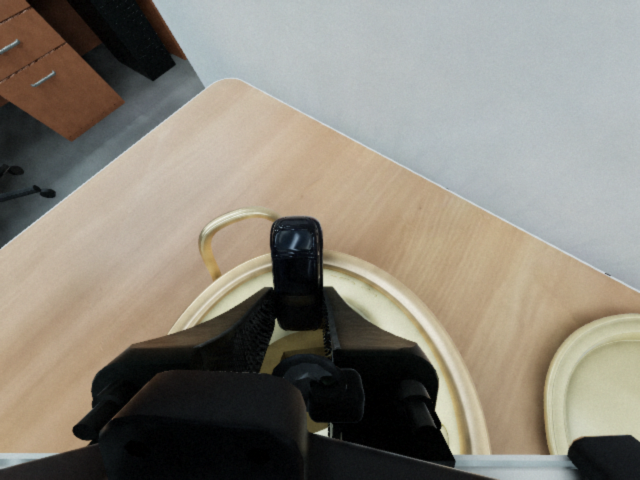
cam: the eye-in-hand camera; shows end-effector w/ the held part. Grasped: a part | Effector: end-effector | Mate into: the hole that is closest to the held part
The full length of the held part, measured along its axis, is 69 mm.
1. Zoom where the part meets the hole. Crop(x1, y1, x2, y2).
crop(180, 150, 420, 390)
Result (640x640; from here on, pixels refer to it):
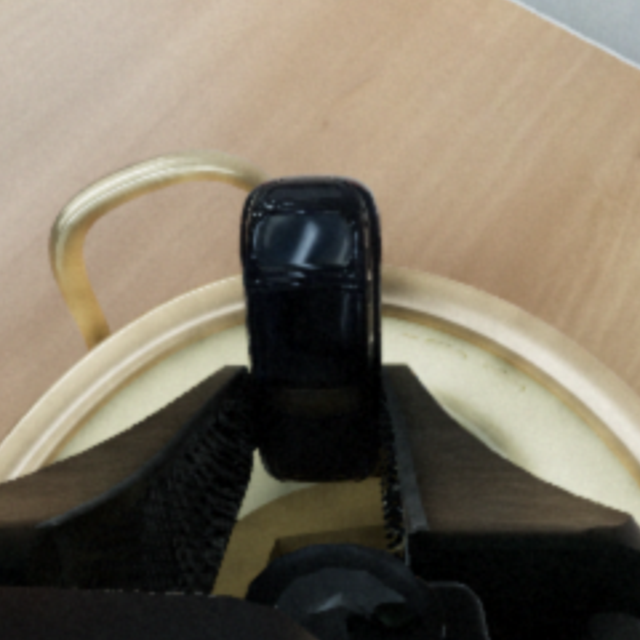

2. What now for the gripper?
Swing the part's back end 6 degrees left and 11 degrees to the far side, pivoting on its leading end. Move the part 0.7 mm left. Then guide it straight in.

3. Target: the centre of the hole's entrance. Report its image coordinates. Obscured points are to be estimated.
(331, 550)

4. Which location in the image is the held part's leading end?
(322, 476)

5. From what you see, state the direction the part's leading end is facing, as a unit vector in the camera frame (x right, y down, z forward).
[0.01, 0.97, 0.25]

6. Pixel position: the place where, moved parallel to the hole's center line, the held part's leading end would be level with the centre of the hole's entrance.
(334, 550)

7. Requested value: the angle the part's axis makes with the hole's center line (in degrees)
13 degrees
